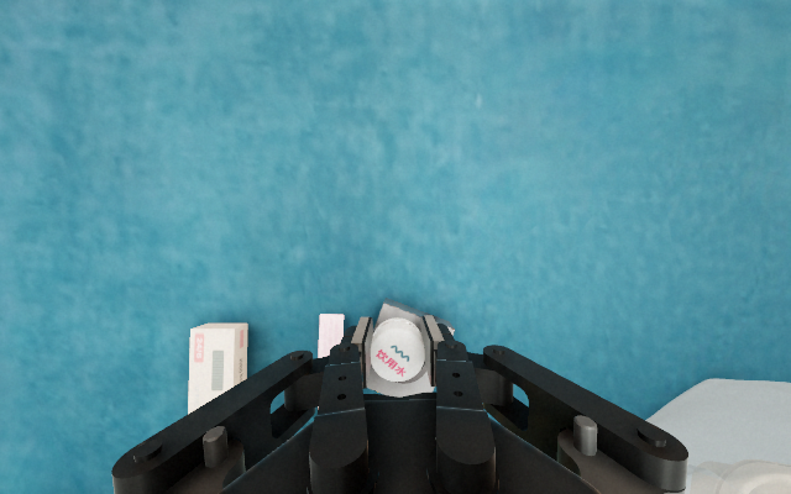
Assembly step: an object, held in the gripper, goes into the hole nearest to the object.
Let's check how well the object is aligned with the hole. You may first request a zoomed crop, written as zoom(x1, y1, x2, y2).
zoom(310, 280, 470, 440)
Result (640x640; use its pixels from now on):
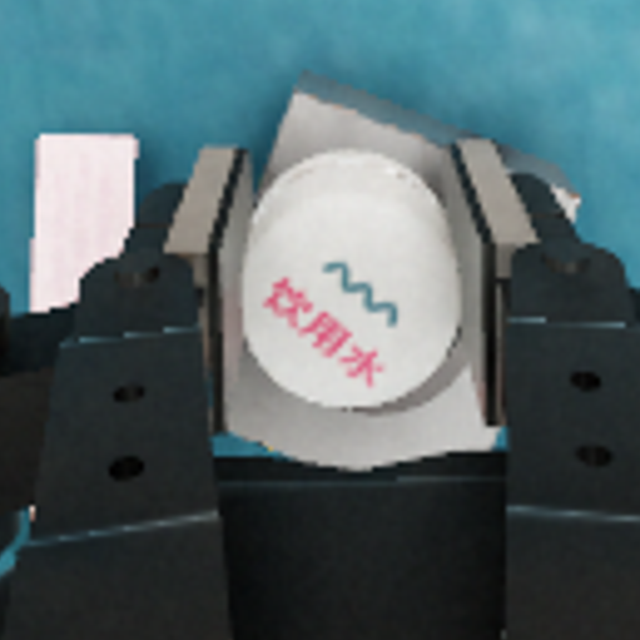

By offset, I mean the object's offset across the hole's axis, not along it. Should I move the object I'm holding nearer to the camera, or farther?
I should move it farther.

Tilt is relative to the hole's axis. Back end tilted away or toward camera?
away
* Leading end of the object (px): (349, 250)
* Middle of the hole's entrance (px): (377, 307)
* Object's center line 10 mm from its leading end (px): (349, 282)
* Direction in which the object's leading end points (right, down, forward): [-0.01, -0.08, 1.00]
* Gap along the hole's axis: 4.3 mm
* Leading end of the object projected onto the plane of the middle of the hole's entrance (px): (349, 241)
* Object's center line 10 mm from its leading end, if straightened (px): (347, 273)
